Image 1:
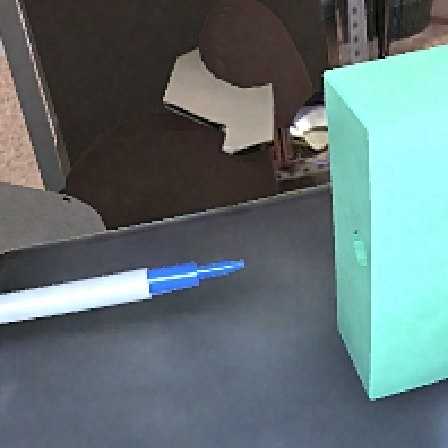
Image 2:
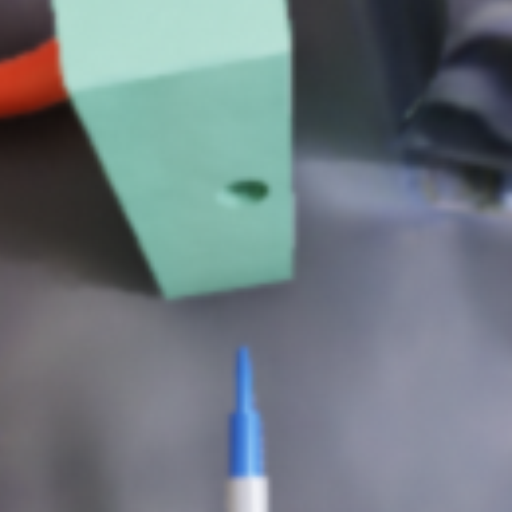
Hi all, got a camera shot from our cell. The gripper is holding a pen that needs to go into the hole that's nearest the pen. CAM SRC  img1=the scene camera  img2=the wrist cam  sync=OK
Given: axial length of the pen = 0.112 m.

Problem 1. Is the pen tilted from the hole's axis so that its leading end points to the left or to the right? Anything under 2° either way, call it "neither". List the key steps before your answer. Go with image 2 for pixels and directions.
Leading end at (242, 348)
10 mm back along its center line: (244, 420)
If it were straight, that would be at (252, 419)
The difference has a component of 7.9 px to the left
At about 7.25 px/mm, that's 7.9 / 7.25 = 1.1 mm
Its back end leans asin(1.1 / 10) = 6° that way, so its leading end points to the right
Answer: right
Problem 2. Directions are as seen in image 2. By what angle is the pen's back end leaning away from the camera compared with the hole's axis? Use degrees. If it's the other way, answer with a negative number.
4
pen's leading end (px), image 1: (244, 263)
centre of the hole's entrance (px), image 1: (359, 248)
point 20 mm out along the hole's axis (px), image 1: (255, 273)
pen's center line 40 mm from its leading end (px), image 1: (38, 302)
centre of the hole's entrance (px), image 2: (243, 194)
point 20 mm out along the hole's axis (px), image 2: (262, 335)
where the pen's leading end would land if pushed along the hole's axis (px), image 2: (221, 196)
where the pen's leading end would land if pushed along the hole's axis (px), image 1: (354, 237)
